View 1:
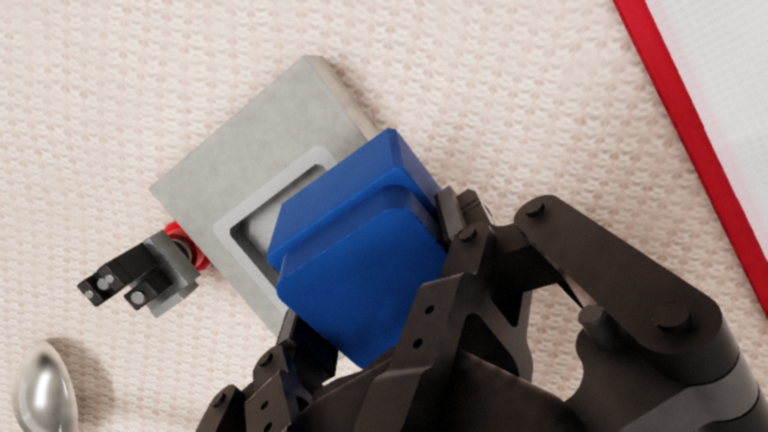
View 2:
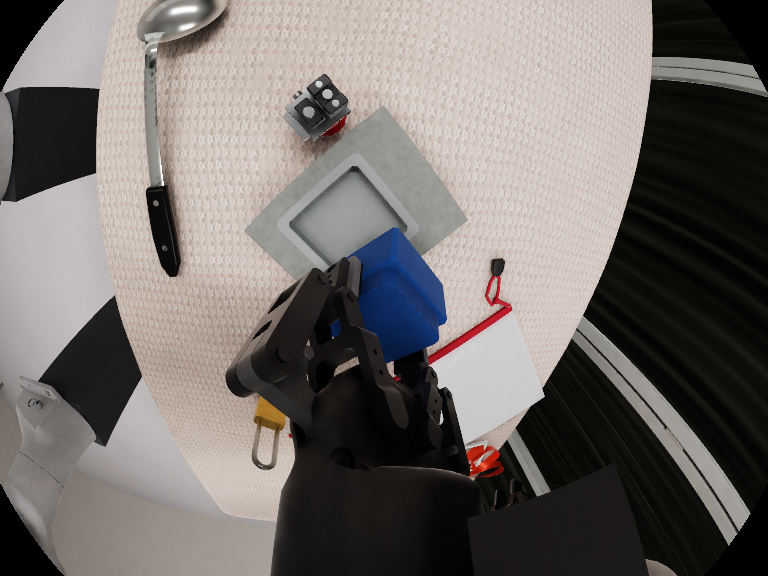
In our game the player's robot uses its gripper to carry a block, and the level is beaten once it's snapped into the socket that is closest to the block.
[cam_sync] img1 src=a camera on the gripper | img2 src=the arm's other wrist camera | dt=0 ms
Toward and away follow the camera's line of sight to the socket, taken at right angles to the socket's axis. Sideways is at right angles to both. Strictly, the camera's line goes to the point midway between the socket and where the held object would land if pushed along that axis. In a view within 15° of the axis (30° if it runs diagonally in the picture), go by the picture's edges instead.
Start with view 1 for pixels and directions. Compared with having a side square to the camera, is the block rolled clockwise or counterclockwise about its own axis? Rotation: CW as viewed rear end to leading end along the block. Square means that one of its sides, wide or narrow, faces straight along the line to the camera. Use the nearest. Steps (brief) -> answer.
Across its leading end, its midline runs from [325, 252] to [435, 180]
Square to the camera, that would run from [309, 222] to [446, 213]
So it's rolled about 33° counterclockwise
=> Counterclockwise

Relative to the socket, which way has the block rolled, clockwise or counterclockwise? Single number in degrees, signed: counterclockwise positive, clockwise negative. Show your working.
Across its leading end, its midline runs from [325, 252] to [435, 180]
Matched to the socket, that would run from [326, 253] to [434, 179]
So it's rolled about 1° clockwise
=> -1

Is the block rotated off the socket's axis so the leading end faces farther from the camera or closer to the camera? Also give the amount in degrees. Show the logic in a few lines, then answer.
Leading end at [377, 217]
50 mm back along its center line: [383, 294]
If it were straight, that would be at [356, 265]
The difference has a component of 13.7 px farther from the camera
At about 2.72 px/mm, that's 13.7 / 2.72 = 5.0 mm
Its rear end leans asin(5.0 / 50) = 6° that way, so its leading end points closer to the camera
=> Closer, 6°

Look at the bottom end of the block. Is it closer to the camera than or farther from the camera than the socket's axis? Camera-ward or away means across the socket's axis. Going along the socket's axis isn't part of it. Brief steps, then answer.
View 1: leading end at [377, 217], socket at [312, 248]
View 2: leading end at [386, 277], socket at [348, 225]
Let g be the gap along the axis, d the offset away from view 1's camera, and s the offset to the right in view 1
s ≈ 18.4 mm
In view 1 it looks -27.0 mm out along the axis: 0.46 g + 0.88 d - 0.08 s = -27.0
In view 2 it looks 39.4 mm out along the axis: 0.28 g - 0.53 d + 0.8 s = 39.4
Solving: g = 16.7 mm, d = -37.7 mm
=> Closer

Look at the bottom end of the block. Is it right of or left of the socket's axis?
Right

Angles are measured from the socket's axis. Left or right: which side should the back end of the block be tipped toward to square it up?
Left

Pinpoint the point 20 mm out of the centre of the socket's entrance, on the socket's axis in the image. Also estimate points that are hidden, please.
[299, 265]

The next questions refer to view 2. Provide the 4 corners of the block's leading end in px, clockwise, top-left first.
[327, 269], [396, 224], [444, 286], [377, 319]

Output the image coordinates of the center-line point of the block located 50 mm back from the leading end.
[379, 329]

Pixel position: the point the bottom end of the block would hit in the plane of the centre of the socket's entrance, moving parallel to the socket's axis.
[382, 267]

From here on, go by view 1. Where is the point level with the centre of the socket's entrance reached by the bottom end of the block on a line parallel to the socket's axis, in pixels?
[382, 206]

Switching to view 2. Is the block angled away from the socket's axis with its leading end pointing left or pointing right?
Right
